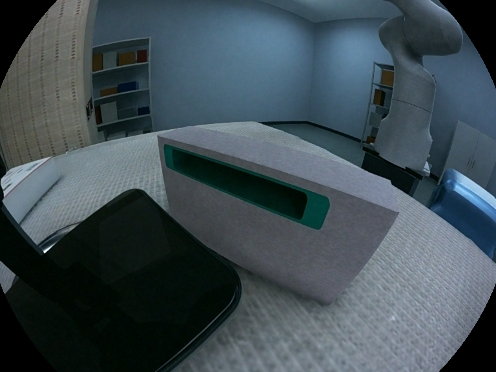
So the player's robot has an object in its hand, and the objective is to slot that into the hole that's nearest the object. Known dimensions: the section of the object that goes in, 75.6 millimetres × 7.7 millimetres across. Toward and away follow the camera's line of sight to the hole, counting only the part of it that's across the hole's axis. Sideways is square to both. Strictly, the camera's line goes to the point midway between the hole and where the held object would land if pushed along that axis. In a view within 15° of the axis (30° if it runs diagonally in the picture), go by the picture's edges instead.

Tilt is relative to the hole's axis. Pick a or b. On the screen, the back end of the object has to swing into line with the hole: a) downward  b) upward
b

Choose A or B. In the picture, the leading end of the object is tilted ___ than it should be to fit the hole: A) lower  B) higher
B

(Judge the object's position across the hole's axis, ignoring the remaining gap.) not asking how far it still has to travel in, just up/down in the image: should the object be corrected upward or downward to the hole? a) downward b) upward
b

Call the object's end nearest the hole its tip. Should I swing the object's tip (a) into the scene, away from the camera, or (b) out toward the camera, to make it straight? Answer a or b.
a

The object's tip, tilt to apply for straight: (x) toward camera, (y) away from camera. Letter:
y

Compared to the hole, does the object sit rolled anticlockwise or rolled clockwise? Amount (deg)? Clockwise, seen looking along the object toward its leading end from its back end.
anticlockwise, 1 degree
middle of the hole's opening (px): (223, 177)
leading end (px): (176, 223)
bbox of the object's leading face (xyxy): [140, 185, 244, 280]
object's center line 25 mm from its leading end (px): (126, 264)
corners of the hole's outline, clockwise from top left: (171, 148), (309, 194), (301, 221), (173, 168)
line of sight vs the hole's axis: 47 degrees
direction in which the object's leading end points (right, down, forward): [0.62, -0.53, 0.58]
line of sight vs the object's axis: 79 degrees
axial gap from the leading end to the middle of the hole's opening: 32.9 mm
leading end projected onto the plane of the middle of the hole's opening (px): (228, 187)
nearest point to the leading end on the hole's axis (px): (170, 211)
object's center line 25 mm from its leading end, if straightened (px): (123, 261)
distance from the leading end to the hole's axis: 5.1 mm
